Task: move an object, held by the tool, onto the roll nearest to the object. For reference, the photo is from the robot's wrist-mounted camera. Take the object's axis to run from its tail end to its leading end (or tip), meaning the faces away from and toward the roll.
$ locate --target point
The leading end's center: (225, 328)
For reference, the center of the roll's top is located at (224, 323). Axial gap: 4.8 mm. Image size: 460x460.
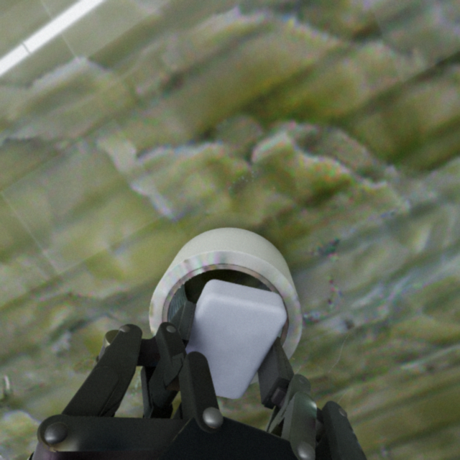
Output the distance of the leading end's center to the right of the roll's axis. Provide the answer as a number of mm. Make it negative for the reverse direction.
0.8

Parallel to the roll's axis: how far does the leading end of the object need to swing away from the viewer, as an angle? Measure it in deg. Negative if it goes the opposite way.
0

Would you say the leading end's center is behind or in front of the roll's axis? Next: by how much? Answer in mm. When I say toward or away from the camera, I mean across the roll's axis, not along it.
0.4 mm behind

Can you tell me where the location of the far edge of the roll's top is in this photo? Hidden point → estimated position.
(216, 387)

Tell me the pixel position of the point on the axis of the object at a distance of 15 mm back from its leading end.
(225, 342)

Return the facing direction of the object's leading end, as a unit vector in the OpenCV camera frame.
[0.00, -0.27, 0.96]

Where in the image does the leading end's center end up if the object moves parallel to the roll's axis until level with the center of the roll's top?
(226, 324)
